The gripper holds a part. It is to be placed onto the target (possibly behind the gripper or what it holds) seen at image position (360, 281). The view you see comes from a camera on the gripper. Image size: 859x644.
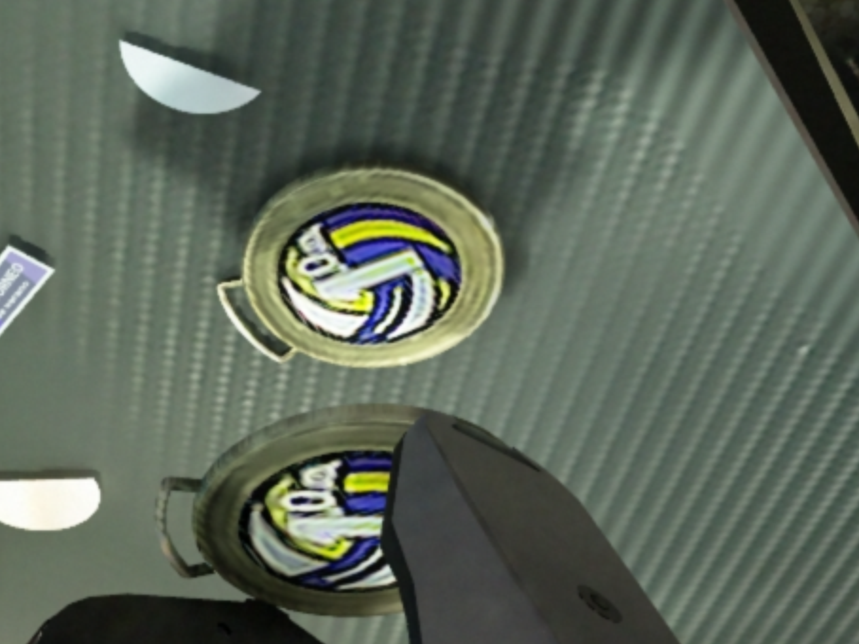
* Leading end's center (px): (343, 513)
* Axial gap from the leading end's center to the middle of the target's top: 5.3 cm
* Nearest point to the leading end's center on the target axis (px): (359, 567)
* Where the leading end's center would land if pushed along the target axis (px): (347, 227)
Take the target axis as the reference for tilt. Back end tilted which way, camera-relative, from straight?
Away from the camera.
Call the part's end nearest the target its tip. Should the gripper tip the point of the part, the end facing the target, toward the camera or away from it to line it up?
Away from it
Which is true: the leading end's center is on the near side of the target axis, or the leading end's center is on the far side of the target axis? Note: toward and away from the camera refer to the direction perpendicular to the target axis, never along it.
Near side
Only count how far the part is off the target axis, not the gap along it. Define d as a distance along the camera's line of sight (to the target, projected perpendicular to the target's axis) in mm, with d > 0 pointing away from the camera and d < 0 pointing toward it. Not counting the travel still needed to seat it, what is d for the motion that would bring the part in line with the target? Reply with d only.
10
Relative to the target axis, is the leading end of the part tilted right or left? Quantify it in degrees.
Left, 3.5 degrees
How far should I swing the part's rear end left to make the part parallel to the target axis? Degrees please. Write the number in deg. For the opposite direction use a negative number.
3.5
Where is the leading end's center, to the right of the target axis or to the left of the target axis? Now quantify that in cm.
Left, 0.2 cm
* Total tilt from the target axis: 4.9 degrees
